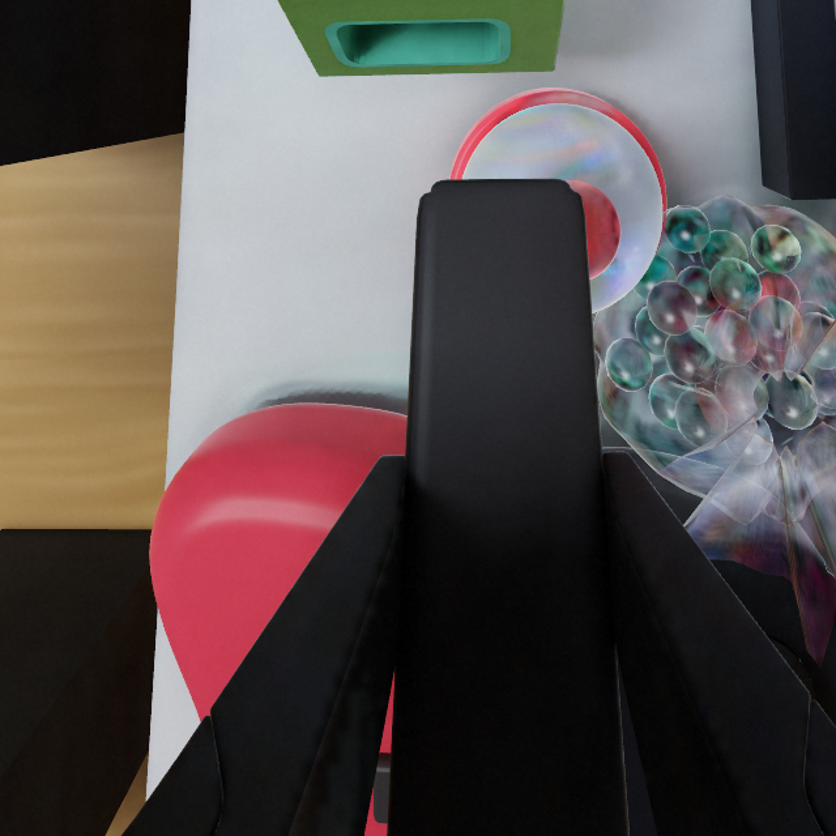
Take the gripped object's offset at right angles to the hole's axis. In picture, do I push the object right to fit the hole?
No

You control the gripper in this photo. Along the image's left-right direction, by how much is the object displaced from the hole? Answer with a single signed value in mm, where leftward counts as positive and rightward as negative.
-15 mm

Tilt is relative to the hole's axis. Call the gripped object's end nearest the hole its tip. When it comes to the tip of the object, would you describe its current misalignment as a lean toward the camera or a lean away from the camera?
Toward

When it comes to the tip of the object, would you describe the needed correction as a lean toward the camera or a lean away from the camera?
Away

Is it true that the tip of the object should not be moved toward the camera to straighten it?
Yes
